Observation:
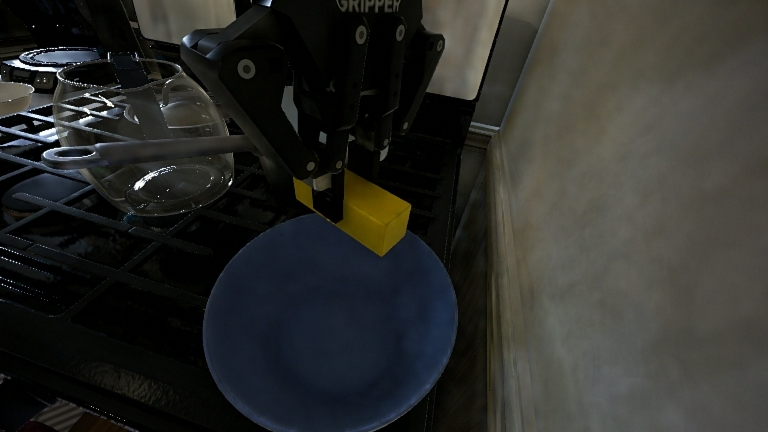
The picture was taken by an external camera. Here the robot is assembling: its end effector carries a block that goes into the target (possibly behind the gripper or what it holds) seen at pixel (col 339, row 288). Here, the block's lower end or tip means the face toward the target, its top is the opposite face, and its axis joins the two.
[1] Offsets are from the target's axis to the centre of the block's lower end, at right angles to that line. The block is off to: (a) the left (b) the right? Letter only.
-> b

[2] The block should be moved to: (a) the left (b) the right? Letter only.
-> a

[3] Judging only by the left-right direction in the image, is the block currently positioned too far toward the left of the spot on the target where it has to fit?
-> No

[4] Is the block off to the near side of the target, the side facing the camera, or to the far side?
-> far

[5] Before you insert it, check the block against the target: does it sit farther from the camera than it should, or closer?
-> Farther

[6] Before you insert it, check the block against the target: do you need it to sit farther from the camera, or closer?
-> Closer
